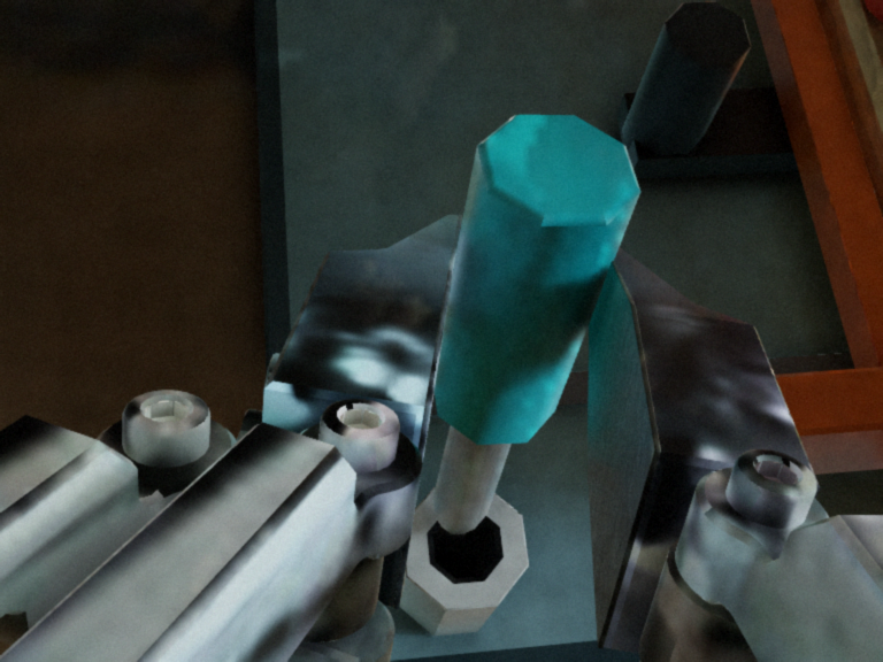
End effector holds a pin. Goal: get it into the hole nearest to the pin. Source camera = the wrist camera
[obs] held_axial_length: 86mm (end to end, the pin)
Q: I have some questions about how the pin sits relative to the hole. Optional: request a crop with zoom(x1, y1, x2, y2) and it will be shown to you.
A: zoom(320, 420, 530, 630)
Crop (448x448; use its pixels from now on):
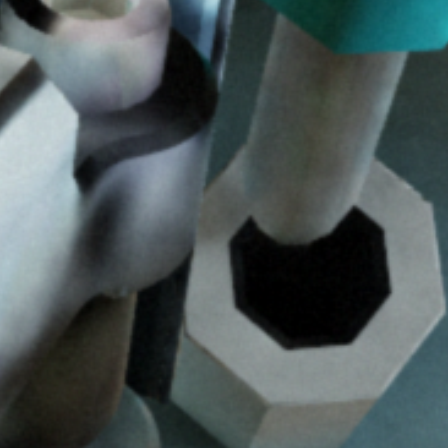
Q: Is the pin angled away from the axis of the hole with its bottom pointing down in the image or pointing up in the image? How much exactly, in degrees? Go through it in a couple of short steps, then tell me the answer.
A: Bottom at [289, 216]
30 mm back along its center line: [344, 27]
If it were straight, that would be at [323, 118]
The difference has a component of 95.2 px up in the image
At about 13.69 px/mm, that's 95.2 / 13.69 = 7.0 mm
Its rear end leans asin(7.0 / 30) = 13° that way, so its bottom points down in the image
=> 13 deg down
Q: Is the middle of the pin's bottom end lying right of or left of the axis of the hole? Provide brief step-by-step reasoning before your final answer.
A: Bottom at [289, 216], hole at [309, 267]
Gap along the axis ≈ 4.0 mm
Pushed straight in, it lands at [285, 227]
Its miss has a component of 24.0 px left
Scale that way ≈ 11.87 px/mm
Offset = 24.0 / 11.87 = 2.0 mm
=> left
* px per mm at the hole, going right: 11.9
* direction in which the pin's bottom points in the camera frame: [-0.12, 0.60, 0.79]
